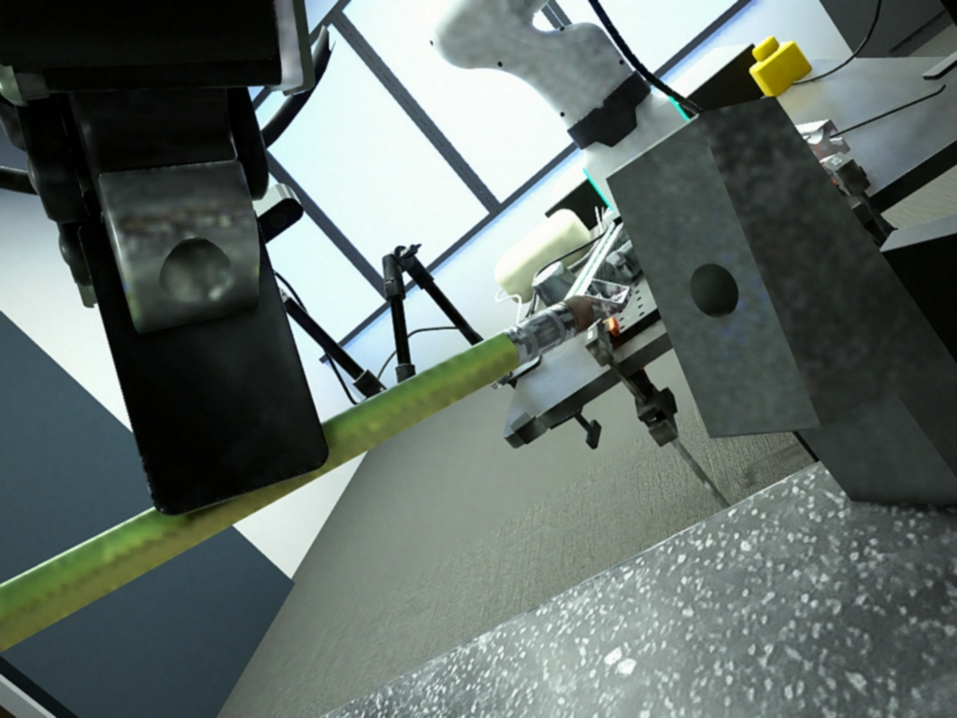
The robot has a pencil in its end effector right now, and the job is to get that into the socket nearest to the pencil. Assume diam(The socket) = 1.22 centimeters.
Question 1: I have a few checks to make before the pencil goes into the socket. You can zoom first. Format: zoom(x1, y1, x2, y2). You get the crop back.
zoom(400, 100, 790, 490)
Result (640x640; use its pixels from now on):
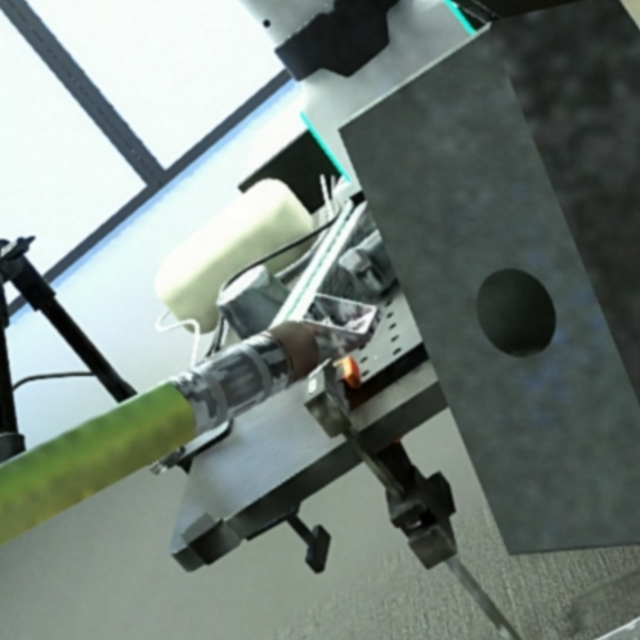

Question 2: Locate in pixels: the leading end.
(300, 345)

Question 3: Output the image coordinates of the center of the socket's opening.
(514, 313)

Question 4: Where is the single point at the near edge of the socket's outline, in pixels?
(551, 298)

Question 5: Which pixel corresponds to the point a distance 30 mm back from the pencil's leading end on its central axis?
(96, 453)

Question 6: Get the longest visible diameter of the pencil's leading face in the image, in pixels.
59 px

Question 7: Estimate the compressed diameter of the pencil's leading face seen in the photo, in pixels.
37 px

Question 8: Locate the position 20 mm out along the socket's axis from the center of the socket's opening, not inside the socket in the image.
(411, 359)

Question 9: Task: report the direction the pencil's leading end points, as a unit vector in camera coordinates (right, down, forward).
[0.78, -0.40, 0.48]

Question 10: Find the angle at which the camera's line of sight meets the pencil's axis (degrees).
51°

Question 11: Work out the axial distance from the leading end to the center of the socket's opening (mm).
34.5 mm

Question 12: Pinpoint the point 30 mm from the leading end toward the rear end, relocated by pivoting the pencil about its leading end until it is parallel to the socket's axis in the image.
(87, 433)

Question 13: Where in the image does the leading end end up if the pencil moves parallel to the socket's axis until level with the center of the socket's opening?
(490, 268)

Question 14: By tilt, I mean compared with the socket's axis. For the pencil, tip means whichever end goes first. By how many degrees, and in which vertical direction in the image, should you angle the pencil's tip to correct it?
4° down

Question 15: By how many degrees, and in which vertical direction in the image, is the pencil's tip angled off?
4° up

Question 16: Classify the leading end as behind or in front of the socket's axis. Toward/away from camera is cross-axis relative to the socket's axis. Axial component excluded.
behind

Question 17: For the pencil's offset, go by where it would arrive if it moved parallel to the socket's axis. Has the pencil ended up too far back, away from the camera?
Yes
